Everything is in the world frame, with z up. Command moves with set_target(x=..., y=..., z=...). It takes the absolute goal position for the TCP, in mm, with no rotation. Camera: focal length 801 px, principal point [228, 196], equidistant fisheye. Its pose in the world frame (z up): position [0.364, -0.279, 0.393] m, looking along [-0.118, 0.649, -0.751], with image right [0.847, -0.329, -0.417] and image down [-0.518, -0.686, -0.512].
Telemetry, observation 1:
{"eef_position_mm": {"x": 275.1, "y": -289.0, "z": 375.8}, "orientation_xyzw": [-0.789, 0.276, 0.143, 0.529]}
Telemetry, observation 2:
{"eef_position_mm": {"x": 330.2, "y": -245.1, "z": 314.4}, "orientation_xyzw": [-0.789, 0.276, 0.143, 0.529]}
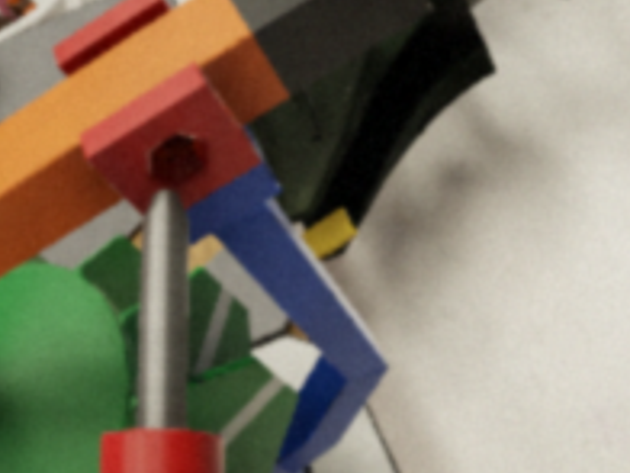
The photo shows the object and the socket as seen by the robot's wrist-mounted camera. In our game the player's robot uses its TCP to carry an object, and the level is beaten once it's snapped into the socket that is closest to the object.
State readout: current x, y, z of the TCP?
{"x": 330.2, "y": -245.1, "z": 314.4}

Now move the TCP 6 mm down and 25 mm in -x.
set_target(x=305.2, y=-245.1, z=308.4)

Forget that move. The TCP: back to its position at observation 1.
set_target(x=275.1, y=-289.0, z=375.8)
